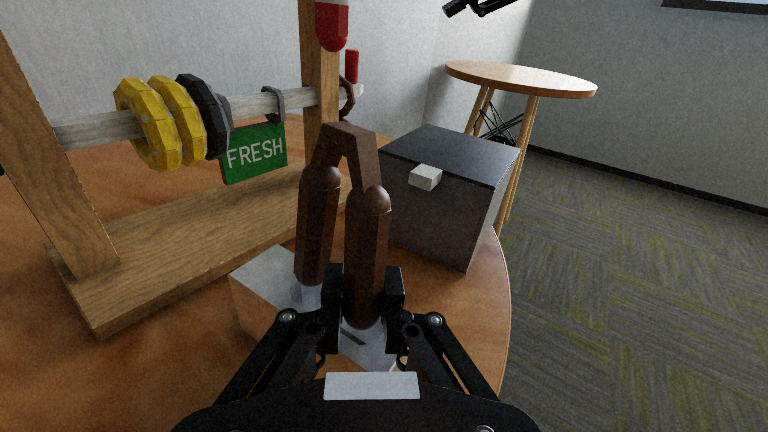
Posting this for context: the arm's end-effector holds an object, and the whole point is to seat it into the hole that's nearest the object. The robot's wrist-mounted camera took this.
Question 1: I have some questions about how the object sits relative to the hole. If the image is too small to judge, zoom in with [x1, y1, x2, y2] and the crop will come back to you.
[140, 100, 460, 420]
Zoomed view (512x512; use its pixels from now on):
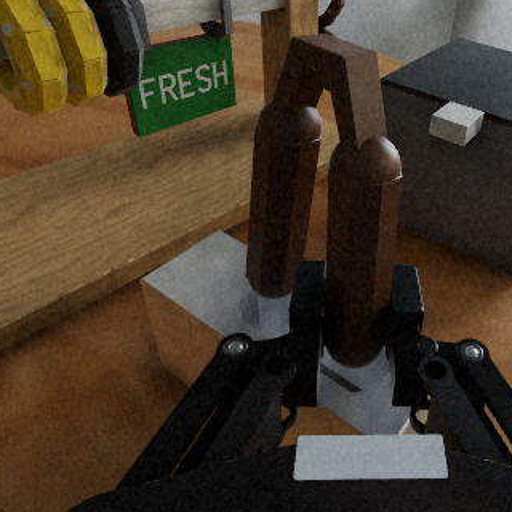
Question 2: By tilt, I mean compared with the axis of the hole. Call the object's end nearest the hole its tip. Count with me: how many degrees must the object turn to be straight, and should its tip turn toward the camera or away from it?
5.0 degrees, away from the camera.
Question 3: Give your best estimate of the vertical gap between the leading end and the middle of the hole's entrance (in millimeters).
3.7
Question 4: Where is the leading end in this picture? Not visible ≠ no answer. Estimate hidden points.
(310, 323)
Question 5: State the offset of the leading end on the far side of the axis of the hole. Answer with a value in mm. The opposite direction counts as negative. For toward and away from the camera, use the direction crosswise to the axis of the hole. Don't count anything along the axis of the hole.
+0.4
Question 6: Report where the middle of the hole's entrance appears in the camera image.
(311, 332)
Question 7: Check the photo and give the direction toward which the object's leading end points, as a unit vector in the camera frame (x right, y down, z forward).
[-0.14, 0.87, 0.48]
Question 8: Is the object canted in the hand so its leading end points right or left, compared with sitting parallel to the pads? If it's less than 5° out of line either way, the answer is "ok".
ok
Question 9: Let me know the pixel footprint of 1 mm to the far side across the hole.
2.8
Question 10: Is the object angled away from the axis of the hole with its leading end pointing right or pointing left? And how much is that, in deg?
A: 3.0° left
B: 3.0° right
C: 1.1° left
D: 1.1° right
A
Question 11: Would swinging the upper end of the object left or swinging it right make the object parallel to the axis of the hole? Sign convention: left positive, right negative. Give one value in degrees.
+3.0
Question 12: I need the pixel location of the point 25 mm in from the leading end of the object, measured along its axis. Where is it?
(316, 254)
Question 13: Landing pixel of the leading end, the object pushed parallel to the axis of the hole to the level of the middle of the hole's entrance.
(310, 331)
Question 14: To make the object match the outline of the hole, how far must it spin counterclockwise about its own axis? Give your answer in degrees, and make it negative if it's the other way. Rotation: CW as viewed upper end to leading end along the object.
+9.0
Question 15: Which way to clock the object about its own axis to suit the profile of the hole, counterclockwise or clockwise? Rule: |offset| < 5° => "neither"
Counterclockwise
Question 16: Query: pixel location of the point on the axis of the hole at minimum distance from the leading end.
(311, 324)
